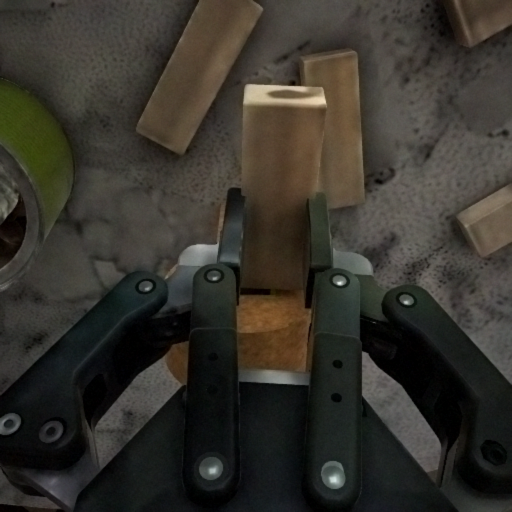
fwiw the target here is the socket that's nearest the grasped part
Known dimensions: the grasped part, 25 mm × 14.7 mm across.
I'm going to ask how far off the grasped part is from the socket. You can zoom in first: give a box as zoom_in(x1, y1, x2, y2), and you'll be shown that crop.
zoom_in(140, 60, 430, 350)
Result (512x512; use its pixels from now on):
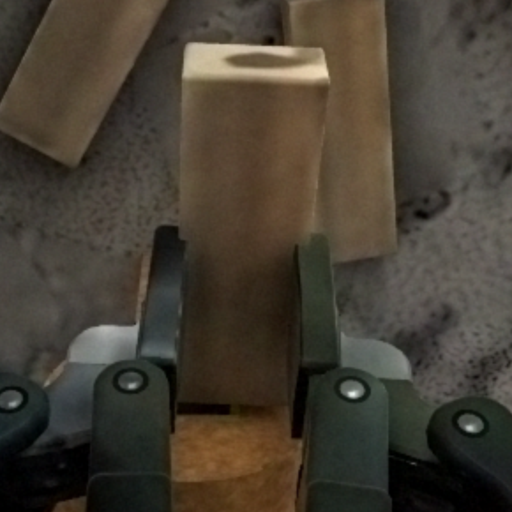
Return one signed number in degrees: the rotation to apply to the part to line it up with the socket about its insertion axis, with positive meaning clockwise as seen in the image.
-5
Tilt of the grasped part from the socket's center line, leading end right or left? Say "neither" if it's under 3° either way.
neither
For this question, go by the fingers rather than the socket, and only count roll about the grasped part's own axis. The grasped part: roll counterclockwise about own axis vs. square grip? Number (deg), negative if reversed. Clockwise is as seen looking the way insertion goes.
1
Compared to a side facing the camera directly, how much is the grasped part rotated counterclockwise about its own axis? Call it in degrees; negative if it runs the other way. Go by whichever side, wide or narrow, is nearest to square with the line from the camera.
3
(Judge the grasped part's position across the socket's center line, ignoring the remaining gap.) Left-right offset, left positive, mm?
-11.3 mm
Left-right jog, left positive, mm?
11.3 mm
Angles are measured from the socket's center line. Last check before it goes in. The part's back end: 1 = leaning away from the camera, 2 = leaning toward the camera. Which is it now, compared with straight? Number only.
2
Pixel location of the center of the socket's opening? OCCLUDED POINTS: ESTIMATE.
(180, 395)
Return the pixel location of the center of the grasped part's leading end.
(231, 383)
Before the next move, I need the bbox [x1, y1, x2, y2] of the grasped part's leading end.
[174, 360, 289, 408]
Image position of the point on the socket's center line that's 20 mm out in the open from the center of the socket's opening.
(185, 316)
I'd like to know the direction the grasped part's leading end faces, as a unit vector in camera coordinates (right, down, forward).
[-0.04, 0.77, 0.64]
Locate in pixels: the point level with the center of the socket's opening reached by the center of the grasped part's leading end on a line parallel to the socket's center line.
(230, 398)
